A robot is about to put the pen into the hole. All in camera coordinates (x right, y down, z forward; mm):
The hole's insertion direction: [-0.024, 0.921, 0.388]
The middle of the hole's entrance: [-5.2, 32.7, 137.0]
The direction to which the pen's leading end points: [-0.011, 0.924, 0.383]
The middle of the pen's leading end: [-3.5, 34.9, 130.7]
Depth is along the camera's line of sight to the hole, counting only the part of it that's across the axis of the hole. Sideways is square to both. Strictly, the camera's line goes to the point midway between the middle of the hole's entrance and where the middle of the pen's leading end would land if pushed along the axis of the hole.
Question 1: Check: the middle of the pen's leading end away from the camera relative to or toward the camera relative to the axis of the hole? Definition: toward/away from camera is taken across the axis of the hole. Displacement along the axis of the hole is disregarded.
toward
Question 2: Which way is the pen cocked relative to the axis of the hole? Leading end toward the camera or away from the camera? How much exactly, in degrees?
0°
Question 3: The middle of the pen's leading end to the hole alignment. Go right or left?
left
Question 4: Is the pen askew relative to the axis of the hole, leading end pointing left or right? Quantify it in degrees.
right, 1°
